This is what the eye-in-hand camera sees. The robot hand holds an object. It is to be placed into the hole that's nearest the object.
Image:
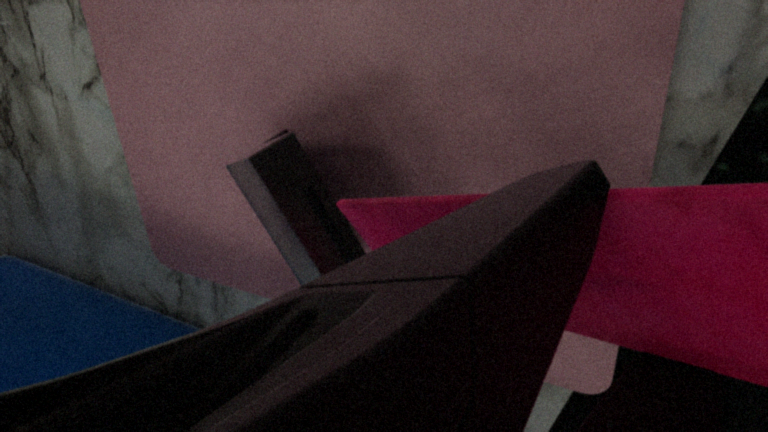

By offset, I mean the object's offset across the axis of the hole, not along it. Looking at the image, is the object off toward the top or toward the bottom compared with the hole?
It's off toward the bottom of the image.
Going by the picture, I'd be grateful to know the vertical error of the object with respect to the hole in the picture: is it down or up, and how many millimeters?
Down, 1.7 mm
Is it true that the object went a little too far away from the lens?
Yes
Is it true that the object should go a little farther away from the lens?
No
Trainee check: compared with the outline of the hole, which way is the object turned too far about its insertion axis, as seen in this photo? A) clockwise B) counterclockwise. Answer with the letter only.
B
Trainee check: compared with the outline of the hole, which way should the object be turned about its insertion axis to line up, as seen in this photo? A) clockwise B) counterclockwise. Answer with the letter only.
A
